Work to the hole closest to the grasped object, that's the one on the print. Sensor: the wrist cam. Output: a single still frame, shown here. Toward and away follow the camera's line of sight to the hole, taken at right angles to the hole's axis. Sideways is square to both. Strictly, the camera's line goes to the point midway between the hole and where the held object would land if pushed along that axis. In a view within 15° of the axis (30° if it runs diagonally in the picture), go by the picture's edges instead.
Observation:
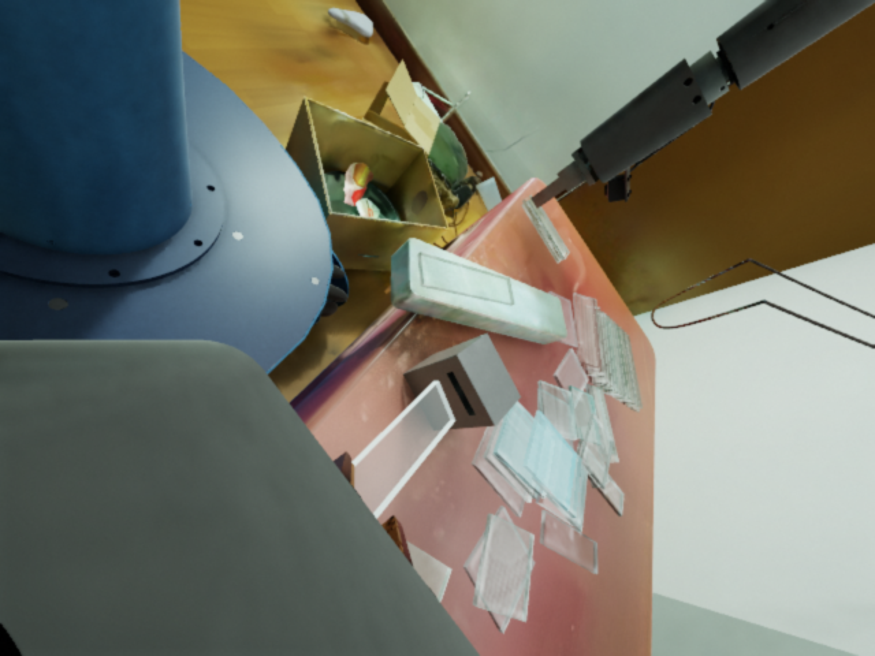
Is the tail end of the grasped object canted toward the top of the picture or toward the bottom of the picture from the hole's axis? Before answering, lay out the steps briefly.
Leading end at [444, 401]
50 mm back along its center line: [382, 470]
If it were straight, that would be at [375, 460]
The difference has a component of 12.3 px toward the bottom of the picture
At about 2.29 px/mm, that's 12.3 / 2.29 = 5.4 mm
Its tail end leans asin(5.4 / 50) = 6° that way, so its leading end points toward the top of the picture
Answer: Down
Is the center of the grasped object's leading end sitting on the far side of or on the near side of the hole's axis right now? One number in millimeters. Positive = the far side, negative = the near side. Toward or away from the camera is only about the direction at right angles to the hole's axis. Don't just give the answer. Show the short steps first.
Leading end at [444, 401], hole at [461, 393]
Gap along the axis ≈ 11.9 mm
Pushed straight in, it lands at [457, 390]
Its miss has a component of 0.2 px to the far side
Scale that way ≈ 1.08 px/mm
Offset = 0.2 / 1.08 = 0.2 mm
Answer: +0.2
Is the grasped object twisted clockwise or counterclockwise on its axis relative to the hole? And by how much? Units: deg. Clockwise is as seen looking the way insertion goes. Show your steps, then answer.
Across its leading end, its midline runs from [436, 380] to [453, 420]
Matched to the hole, that would run from [431, 381] to [457, 420]
So it's rolled about 16° clockwise
Answer: Clockwise, 16°
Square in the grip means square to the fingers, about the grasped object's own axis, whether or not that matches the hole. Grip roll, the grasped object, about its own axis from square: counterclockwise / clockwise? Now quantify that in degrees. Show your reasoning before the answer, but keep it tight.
Across its leading end, its midline runs from [436, 380] to [453, 420]
Square in the fingers, that would run from [431, 381] to [457, 420]
So it's rolled about 16° clockwise
Answer: Clockwise, 16°
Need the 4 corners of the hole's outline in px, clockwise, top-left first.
[446, 373], [452, 371], [475, 414], [469, 415]
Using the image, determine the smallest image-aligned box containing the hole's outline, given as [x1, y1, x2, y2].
[446, 371, 475, 415]
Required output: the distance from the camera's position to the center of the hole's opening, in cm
18.1 cm
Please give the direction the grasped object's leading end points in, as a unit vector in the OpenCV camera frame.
[0.58, -0.46, 0.68]
